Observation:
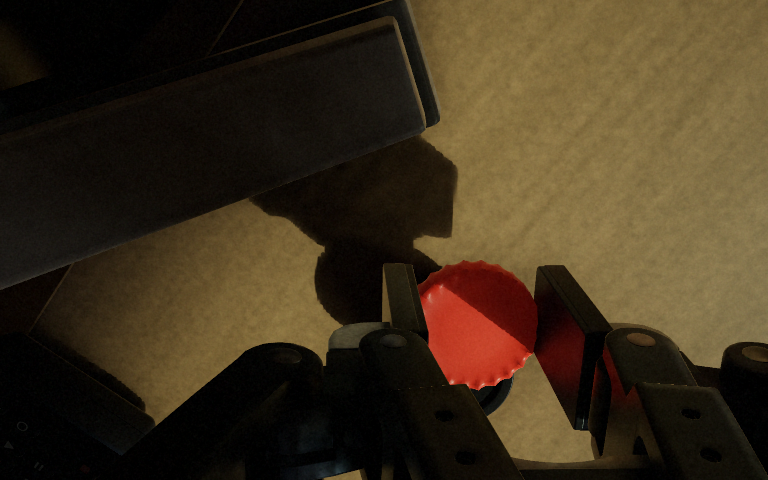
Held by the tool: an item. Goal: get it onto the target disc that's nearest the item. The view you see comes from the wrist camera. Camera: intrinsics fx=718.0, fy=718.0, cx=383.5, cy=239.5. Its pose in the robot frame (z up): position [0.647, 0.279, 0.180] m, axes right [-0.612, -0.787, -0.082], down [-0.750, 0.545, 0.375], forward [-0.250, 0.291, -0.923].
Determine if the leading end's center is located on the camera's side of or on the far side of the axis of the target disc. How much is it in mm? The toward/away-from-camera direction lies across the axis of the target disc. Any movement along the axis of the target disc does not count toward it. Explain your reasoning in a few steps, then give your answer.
Leading end at [468, 320], target disc at [451, 374]
Gap along the axis ≈ 4.2 mm
Pushed straight on, it lands at [468, 312]
Its miss has a component of 62.0 px towards the camera
Scale that way ≈ 3.45 px/mm
Offset = 62.0 / 3.45 = 18.0 mm
=> camera's side, 18.0 mm

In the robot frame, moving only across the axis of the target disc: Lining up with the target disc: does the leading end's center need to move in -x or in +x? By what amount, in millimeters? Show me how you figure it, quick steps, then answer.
Move right ≈ -4.7 mm, along [-0.56, -0.83, 0.00]
Move away from the camera ≈ 17.9 mm, along [-0.83, 0.56, 0.00]
x: -4.7 × -0.56 + 17.9 × -0.83 = -12.2 mm
=> -x, 12.2 mm

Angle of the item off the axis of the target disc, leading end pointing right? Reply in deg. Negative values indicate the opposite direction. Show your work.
Leading end at [468, 320]
10 mm back along its center line: [475, 339]
If it were straight, that would be at [470, 340]
The difference has a component of 6.0 px right
At about 4.39 px/mm, that's 6.0 / 4.39 = 1.4 mm
Its back end leans asin(1.4 / 10) = 8° that way, so its leading end points left
=> -8

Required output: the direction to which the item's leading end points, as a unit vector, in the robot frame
[0.05, 0.13, -0.99]

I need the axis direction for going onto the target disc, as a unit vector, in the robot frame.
[0.00, 0.00, -1.00]

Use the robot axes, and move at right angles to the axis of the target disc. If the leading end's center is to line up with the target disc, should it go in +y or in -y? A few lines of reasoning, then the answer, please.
Move right ≈ -4.7 mm, along [-0.56, -0.83, 0.00]
Move away from the camera ≈ 17.9 mm, along [-0.83, 0.56, 0.00]
y: -4.7 × -0.83 + 17.9 × 0.56 = 13.9 mm
=> +y

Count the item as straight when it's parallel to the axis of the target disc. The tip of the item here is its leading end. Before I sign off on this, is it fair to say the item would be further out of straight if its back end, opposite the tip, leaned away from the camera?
No

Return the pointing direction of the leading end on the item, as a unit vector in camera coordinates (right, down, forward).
[-0.05, -0.34, 0.94]

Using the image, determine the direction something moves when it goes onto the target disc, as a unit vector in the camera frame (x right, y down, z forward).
[0.08, -0.37, 0.92]

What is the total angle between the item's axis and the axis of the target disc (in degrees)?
8°
